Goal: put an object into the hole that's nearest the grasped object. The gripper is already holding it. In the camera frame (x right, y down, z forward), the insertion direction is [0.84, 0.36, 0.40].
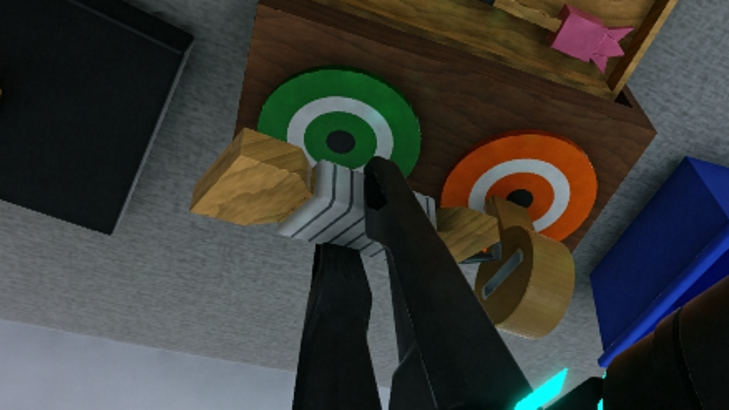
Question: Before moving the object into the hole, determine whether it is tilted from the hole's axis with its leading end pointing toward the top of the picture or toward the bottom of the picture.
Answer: Up

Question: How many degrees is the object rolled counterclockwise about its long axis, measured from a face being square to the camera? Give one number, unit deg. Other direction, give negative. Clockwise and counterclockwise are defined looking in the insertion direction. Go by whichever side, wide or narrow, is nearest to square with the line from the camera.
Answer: +33

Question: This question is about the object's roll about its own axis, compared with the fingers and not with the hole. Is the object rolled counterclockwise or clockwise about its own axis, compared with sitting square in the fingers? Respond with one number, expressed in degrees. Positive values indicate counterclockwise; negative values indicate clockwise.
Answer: -16

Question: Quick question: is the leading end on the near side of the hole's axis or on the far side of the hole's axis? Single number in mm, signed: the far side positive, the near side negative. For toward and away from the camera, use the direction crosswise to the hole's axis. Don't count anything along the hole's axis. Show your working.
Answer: Leading end at (500, 257), hole at (501, 274)
Gap along the axis ≈ 2.3 mm
Pushed straight in, it lands at (505, 259)
Its miss has a component of 1.3 px to the far side
Scale that way ≈ 1.5 px/mm
Offset = 1.3 / 1.5 = 0.9 mm
So: +0.9

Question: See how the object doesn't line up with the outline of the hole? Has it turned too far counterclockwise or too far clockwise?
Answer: clockwise

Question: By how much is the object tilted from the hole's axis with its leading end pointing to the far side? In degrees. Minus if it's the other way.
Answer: +13
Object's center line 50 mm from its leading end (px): (376, 220)
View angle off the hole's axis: 59°
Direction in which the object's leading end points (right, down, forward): [0.74, 0.30, 0.60]
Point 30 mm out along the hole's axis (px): (424, 246)
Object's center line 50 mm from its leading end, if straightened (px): (365, 206)
